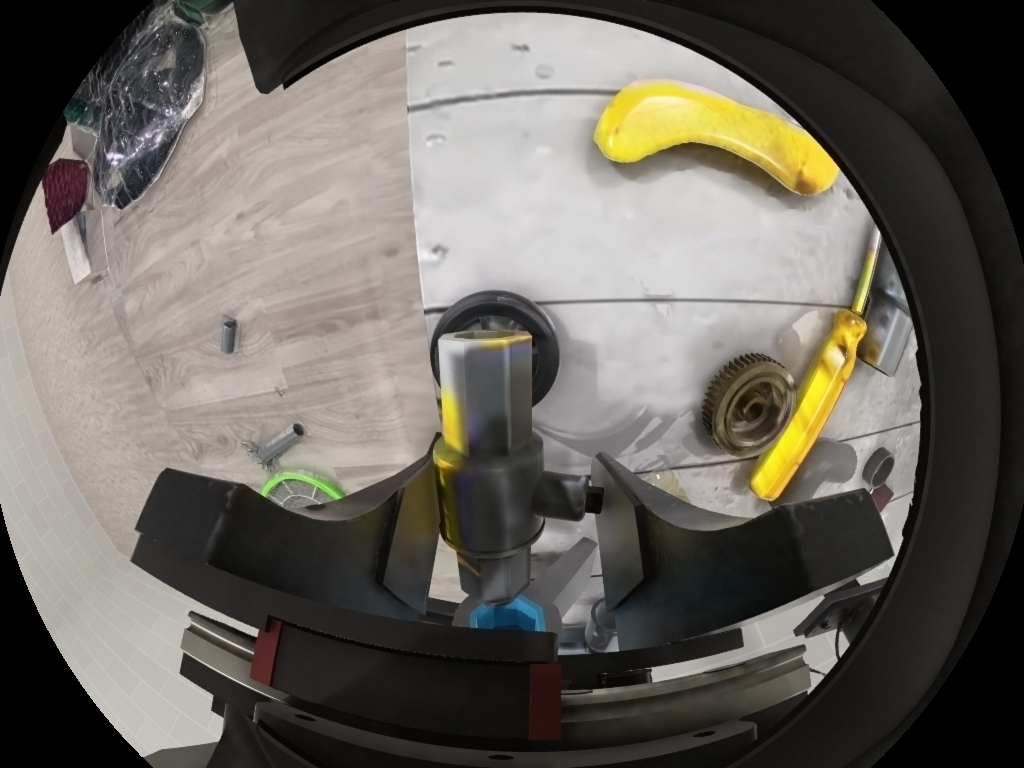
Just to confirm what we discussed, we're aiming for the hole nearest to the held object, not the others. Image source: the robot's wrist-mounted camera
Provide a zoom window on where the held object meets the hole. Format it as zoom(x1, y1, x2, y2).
zoom(240, 318, 690, 768)
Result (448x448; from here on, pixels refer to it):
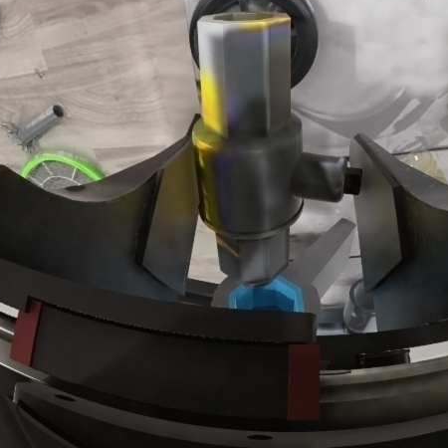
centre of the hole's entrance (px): [266, 304]
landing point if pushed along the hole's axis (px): [256, 299]
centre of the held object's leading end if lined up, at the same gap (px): [266, 276]
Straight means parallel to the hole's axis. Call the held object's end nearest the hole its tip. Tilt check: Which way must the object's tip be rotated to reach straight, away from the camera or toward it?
The tip must be rotated 8.6° away from the camera.
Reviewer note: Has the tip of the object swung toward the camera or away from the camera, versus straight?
The tip has swung 8.6° toward the camera.
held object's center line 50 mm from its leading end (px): [250, 181]
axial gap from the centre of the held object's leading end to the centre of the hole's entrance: 27 mm
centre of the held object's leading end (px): [254, 270]
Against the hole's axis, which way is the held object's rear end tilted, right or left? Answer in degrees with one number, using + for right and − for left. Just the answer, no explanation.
-1.0
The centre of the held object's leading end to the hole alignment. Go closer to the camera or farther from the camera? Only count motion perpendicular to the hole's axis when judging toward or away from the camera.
closer
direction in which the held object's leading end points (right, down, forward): [0.01, 0.97, 0.23]
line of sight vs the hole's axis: 29.9°
